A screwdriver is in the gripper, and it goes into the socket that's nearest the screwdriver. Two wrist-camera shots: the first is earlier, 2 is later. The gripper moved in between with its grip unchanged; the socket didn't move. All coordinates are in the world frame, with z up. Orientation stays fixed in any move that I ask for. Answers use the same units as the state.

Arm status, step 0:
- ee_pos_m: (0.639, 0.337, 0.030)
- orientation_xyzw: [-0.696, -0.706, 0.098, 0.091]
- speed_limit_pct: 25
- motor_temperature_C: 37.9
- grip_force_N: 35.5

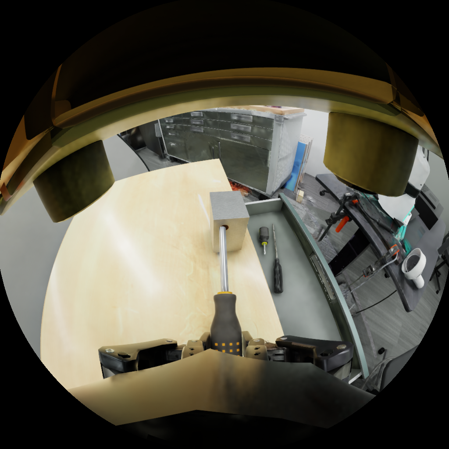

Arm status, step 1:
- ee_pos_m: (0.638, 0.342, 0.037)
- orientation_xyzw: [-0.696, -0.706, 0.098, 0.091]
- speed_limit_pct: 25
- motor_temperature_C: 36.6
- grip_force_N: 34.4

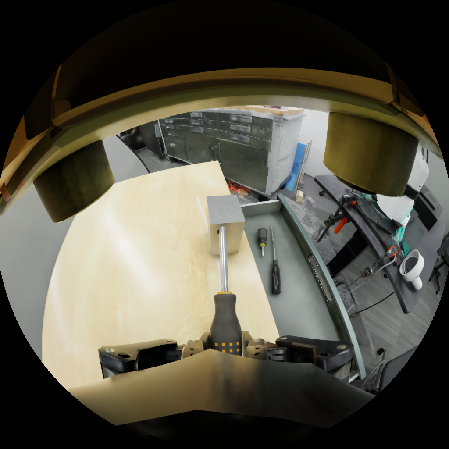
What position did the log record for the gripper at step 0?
(0.639, 0.337, 0.030)
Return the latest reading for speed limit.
25%
